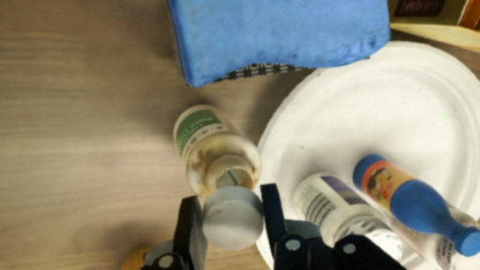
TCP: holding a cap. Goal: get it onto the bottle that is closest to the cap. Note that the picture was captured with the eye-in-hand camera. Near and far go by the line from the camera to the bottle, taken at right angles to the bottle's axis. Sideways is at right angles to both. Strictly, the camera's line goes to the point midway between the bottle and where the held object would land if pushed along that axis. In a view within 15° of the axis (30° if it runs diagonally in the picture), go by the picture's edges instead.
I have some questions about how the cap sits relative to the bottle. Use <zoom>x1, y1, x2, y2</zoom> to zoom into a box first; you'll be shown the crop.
<zoom>160, 140, 280, 260</zoom>
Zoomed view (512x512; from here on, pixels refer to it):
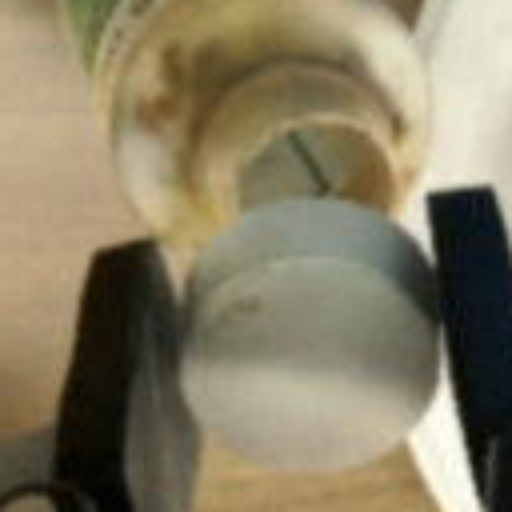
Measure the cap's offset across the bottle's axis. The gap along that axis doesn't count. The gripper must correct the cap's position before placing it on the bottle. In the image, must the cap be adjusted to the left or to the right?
To the right
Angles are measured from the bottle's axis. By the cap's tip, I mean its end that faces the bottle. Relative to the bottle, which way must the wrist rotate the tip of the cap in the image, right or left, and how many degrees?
Left, 16 degrees
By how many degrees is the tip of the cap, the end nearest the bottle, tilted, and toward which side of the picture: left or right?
16° to the right
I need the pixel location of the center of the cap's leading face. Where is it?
(310, 304)
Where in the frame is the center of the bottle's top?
(318, 197)
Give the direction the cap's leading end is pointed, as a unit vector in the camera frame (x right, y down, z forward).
[-0.02, -0.45, 0.90]
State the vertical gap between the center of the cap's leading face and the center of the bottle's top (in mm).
22
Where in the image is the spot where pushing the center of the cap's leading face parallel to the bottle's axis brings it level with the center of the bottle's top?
(265, 218)
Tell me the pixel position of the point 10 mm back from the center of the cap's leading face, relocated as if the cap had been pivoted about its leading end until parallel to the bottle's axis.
(334, 350)
